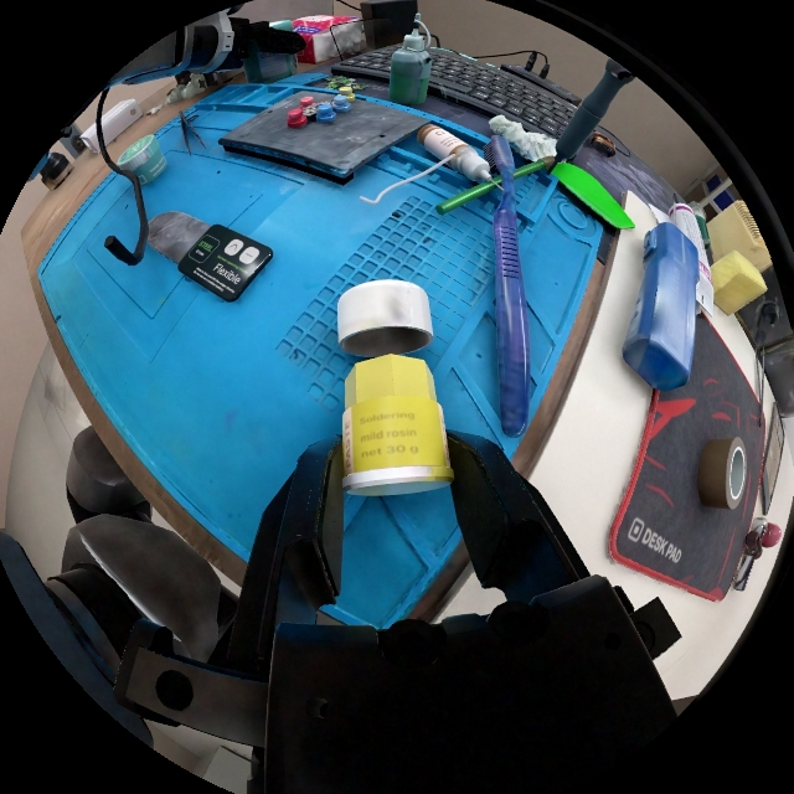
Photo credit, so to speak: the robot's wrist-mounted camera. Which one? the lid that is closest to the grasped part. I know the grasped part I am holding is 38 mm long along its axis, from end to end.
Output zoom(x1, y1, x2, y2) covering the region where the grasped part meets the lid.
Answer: zoom(270, 260, 510, 500)
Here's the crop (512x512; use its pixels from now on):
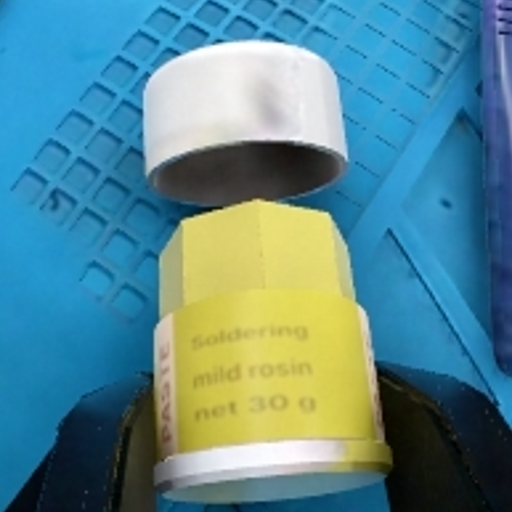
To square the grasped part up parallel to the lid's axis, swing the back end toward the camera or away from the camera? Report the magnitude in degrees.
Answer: 16 degrees away
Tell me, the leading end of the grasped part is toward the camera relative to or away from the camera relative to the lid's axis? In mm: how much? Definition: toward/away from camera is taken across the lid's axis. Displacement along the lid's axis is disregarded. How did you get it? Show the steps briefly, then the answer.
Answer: Leading end at (254, 251), lid at (247, 177)
Gap along the axis ≈ 13.3 mm
Pushed straight in, it lands at (247, 173)
Its miss has a component of 4.3 px toward the camera
Scale that way ≈ 1.88 px/mm
Offset = 4.3 / 1.88 = 2.3 mm
Final answer: 2.3 mm toward
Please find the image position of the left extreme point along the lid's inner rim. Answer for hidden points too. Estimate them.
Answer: (154, 186)
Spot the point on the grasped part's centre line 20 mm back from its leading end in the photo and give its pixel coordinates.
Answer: (264, 369)
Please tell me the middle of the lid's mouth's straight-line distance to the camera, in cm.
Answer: 10.8 cm
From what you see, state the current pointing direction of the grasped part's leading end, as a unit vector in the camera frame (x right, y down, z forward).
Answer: [-0.09, -0.91, 0.41]
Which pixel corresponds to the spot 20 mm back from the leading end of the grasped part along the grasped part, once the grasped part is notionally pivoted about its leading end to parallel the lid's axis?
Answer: (264, 374)
